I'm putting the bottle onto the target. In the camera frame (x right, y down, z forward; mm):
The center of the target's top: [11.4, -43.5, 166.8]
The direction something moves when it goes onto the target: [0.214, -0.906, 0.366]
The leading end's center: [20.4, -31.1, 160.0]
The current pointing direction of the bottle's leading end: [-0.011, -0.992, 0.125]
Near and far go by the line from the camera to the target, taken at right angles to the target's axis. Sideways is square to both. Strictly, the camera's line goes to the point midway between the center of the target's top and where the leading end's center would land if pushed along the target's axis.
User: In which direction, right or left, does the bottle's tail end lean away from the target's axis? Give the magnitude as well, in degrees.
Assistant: right, 13 deg

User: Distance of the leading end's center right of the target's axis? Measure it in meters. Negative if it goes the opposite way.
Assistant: +0.0117

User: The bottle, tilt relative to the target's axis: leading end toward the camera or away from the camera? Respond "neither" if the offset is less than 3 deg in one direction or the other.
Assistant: toward
